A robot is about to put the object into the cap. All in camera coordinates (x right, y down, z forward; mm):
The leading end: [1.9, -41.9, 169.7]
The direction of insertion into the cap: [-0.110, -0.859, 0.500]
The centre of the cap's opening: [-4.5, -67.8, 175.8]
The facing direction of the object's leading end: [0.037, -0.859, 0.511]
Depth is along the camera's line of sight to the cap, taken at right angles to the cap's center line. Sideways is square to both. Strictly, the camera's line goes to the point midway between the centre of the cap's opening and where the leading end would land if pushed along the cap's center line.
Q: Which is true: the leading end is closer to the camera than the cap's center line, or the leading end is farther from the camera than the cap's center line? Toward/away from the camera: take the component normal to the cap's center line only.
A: Farther
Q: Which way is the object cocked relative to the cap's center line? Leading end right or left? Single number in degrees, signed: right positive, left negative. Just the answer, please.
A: 8
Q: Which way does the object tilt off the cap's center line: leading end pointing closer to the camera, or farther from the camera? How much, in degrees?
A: Farther, 1 degree
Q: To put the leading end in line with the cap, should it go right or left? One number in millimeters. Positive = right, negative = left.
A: -3
